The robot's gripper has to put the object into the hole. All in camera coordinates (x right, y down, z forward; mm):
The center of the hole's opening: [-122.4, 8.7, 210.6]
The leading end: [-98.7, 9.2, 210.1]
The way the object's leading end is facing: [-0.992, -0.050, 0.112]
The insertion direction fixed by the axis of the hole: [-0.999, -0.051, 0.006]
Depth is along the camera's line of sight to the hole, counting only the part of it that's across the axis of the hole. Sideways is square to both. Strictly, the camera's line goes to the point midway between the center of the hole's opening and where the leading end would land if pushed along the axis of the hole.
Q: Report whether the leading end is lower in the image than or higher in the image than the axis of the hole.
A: higher

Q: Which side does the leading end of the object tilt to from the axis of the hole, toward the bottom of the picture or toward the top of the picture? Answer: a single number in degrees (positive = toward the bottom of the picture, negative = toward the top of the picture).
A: 0

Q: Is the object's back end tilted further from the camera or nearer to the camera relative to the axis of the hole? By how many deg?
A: 6 degrees nearer

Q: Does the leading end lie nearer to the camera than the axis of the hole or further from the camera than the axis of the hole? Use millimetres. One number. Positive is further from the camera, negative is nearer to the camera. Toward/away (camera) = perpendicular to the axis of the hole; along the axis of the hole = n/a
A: 0
